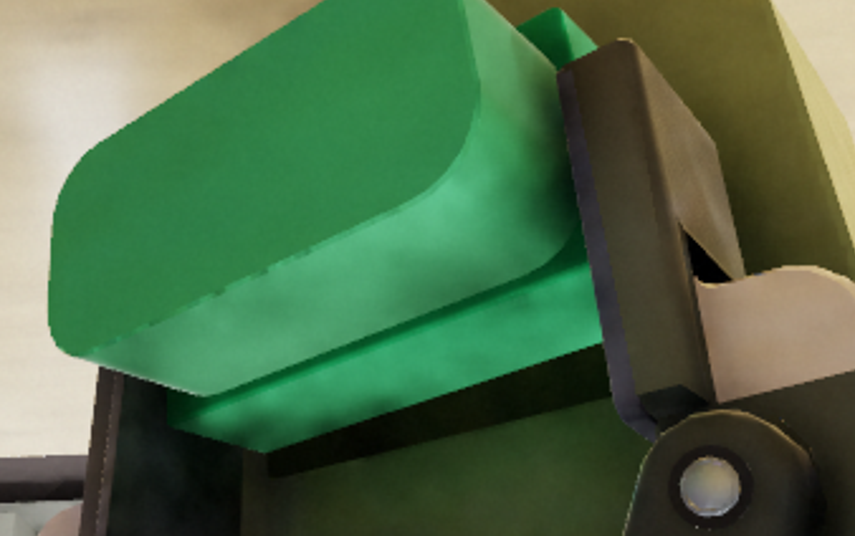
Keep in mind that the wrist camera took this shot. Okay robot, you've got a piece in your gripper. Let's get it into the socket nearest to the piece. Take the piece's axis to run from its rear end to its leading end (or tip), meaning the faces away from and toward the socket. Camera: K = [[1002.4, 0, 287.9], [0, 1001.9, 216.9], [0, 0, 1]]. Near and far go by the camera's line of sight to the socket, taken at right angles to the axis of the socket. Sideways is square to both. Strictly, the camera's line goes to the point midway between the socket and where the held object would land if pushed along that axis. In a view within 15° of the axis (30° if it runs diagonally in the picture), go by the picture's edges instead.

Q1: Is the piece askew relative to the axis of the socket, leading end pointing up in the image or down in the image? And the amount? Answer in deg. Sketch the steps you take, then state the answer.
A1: Leading end at (432, 279)
30 mm back along its center line: (282, 198)
If it were straight, that would be at (286, 194)
The difference has a component of 5.3 px down in the image
At about 9.01 px/mm, that's 5.3 / 9.01 = 0.6 mm
Its rear end leans asin(0.6 / 30) = 1° that way, so its leading end points up in the image
=> Up, 1 degree
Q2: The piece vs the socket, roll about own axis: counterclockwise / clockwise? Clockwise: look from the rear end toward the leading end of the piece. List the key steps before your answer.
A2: Across its leading end, its midline runs from (417, 178) to (450, 392)
Matched to the socket, that would run from (420, 176) to (446, 394)
So it's rolled about 2° counterclockwise
=> Counterclockwise
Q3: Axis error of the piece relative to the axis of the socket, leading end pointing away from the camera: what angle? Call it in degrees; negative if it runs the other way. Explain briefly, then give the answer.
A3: If it were straight, the piece would be seen about 38° from end-on
It's seen about 39° from end-on
Its rear end leans 39 - 38 = 1° farther from the camera, so its leading end points closer to the camera
=> -1
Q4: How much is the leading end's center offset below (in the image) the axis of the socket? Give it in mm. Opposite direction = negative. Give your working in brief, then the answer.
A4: Leading end at (432, 279), socket at (449, 312)
Gap along the axis ≈ 4.4 mm
Pushed straight in, it lands at (450, 289)
Its miss has a component of 20.7 px up in the image
Scale that way ≈ 7.48 px/mm
Offset = 20.7 / 7.48 = 2.8 mm
=> -2.8
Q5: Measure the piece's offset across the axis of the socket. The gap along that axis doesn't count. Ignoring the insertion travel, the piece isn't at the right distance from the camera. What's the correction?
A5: Bring it closer to the camera.
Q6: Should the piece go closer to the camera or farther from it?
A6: Closer
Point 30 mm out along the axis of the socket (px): (308, 235)
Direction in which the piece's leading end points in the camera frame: [0.65, 0.34, 0.68]
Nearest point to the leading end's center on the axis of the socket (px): (431, 302)
